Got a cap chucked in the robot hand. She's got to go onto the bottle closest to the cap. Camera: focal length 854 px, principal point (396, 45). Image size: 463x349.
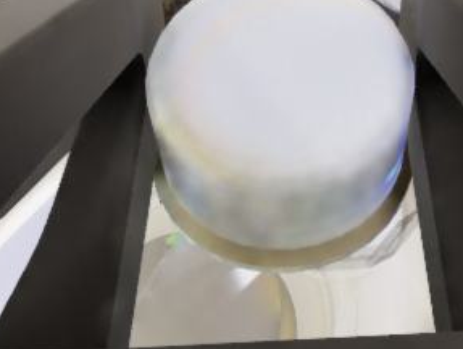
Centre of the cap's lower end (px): (285, 151)
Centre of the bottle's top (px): (359, 182)
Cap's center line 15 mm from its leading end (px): (282, 80)
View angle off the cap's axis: 32°
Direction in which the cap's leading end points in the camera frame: [-0.08, 0.63, 0.77]
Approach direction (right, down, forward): [-0.30, 0.39, 0.87]
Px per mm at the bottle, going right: 5.9
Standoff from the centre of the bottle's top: 0.029 m
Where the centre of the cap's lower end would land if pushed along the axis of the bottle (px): (249, 203)
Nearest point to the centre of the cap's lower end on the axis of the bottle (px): (417, 128)
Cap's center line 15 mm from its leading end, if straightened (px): (310, 113)

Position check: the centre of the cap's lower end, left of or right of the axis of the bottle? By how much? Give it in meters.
Left, 0.018 m

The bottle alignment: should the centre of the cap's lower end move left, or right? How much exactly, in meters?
Right, 0.018 m

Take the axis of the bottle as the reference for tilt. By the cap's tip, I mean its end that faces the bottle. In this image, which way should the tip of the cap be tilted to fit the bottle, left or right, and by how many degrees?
Left, 12 degrees

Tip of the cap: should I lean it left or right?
Left.

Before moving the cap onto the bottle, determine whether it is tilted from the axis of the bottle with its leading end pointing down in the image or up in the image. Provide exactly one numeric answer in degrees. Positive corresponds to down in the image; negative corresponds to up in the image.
15

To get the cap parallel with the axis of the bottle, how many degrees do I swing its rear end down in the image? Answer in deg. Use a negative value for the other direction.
15

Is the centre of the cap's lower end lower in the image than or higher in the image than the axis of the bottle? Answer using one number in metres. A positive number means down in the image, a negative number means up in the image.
0.005

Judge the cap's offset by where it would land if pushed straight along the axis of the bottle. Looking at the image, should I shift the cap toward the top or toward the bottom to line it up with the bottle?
Shift it toward the top of the image.
